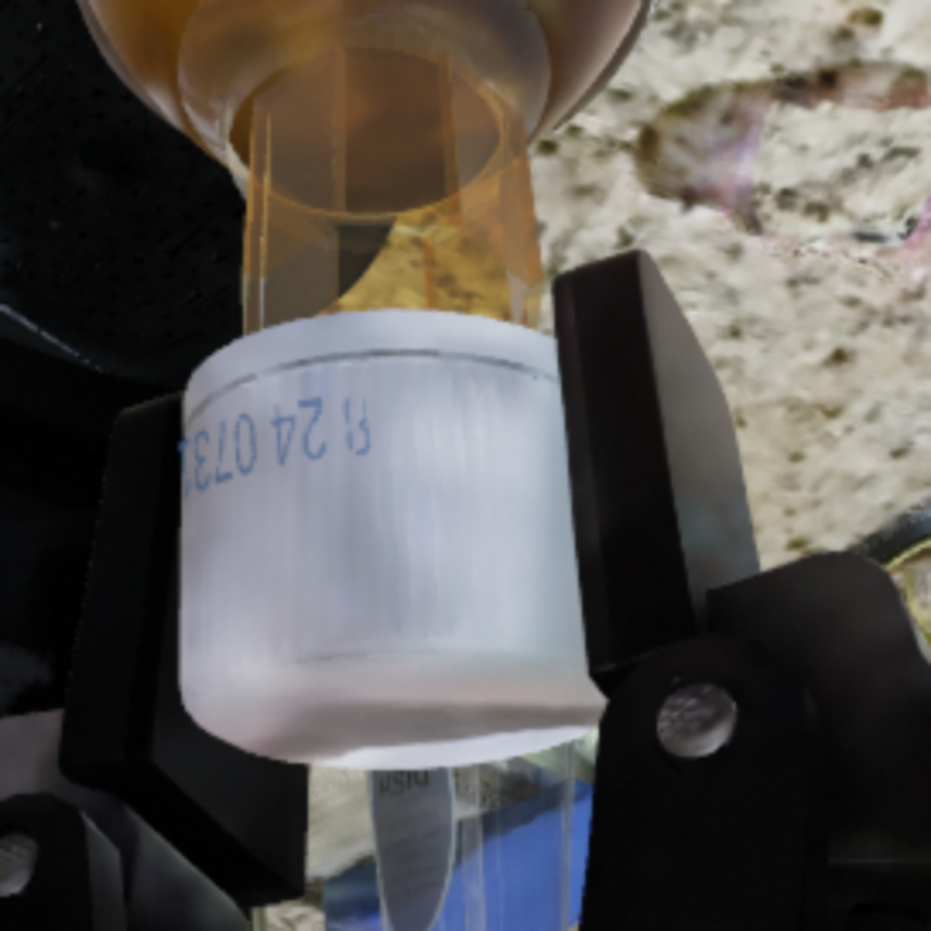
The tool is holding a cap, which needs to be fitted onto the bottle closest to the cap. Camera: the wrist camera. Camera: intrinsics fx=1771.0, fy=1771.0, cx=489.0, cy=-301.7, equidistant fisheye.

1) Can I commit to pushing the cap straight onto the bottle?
Not yet. Swing the cap's rear end 15° toward the viewer, pivoting on its leading end. Shift the cap 4.9 mm away from the viewer. Then push it straight on.
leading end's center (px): (392, 406)
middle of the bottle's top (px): (391, 321)
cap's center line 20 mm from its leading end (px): (404, 659)
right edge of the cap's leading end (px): (600, 396)
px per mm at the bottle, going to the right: 12.4
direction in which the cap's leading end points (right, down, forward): [-0.07, -0.65, 0.75]
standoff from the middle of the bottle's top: 13.7 mm
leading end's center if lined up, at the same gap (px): (393, 448)
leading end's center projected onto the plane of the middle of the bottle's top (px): (389, 278)
